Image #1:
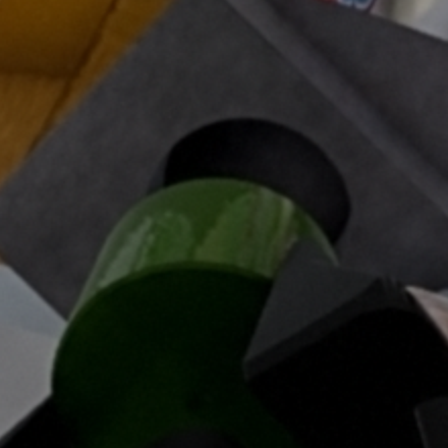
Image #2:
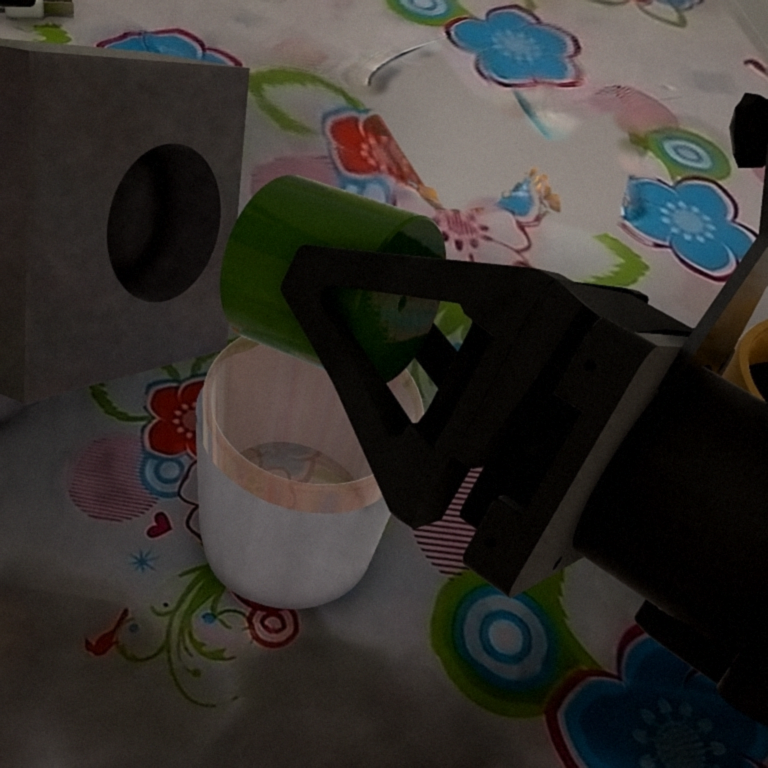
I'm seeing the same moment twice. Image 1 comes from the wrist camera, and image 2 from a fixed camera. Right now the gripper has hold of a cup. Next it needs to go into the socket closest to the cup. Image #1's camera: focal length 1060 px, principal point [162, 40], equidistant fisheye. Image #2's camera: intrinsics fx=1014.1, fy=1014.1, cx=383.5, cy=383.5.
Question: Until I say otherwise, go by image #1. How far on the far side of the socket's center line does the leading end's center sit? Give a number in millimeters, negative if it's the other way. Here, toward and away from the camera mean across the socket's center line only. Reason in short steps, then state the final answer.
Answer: Image #1: leading end at [217, 296], socket at [246, 220]
Image #2: leading end at [276, 258], socket at [167, 224]
Let g be the gap along the axis, d the offset away from image #1's camera, and s the offset to the right in image #1
s ≈ 0.0 mm
In image #1 it looks 17.1 mm out along the axis: 0.32 g + 0.95 d = 17.1
In image #2 it looks 33.8 mm out along the axis: 0.74 g - 0.52 d + 0.43 s = 33.8
Solving: g = 47.2 mm, d = 2.1 mm
Answer: +2.1
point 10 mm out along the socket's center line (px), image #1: [242, 232]
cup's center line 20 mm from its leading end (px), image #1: [210, 337]
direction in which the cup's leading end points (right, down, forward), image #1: [0.12, -0.17, 0.98]
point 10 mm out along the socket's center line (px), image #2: [190, 230]
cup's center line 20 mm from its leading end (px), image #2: [329, 277]
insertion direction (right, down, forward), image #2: [-0.84, -0.27, 0.47]
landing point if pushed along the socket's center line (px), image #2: [162, 227]
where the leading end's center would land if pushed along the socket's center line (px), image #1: [243, 228]
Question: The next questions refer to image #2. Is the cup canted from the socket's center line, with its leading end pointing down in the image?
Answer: no
